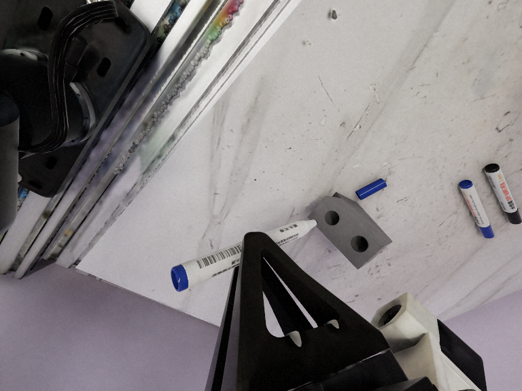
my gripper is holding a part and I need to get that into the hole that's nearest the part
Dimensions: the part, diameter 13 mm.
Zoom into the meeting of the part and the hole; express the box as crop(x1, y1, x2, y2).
crop(260, 170, 360, 270)
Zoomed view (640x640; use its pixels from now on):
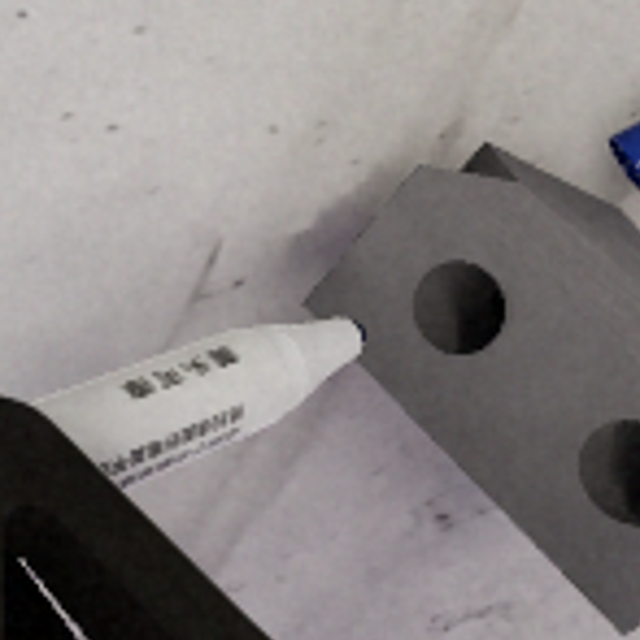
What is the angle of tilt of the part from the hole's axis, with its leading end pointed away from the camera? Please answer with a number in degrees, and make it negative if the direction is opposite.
-7
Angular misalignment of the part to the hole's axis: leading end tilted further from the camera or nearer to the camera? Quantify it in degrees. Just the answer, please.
7° nearer
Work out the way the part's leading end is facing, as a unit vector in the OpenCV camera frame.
[0.74, -0.14, 0.66]
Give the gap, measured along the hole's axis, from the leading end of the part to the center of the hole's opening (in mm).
31
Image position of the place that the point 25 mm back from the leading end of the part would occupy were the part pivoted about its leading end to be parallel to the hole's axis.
[275, 334]
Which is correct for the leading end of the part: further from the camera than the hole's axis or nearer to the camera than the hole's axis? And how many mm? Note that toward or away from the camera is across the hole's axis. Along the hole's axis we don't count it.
1 mm further
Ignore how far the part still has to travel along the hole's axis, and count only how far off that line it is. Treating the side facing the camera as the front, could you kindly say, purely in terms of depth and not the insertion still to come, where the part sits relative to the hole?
Behind it
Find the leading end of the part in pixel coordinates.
[363, 330]
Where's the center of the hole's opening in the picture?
[457, 307]
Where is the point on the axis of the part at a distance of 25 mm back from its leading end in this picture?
[259, 373]
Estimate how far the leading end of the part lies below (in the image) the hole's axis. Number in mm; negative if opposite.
+3
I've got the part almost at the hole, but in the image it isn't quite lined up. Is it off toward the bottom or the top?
bottom
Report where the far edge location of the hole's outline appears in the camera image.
[412, 309]
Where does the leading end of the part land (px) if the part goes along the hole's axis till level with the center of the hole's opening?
[451, 326]
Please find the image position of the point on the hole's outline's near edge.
[505, 305]
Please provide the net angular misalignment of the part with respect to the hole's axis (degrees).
14
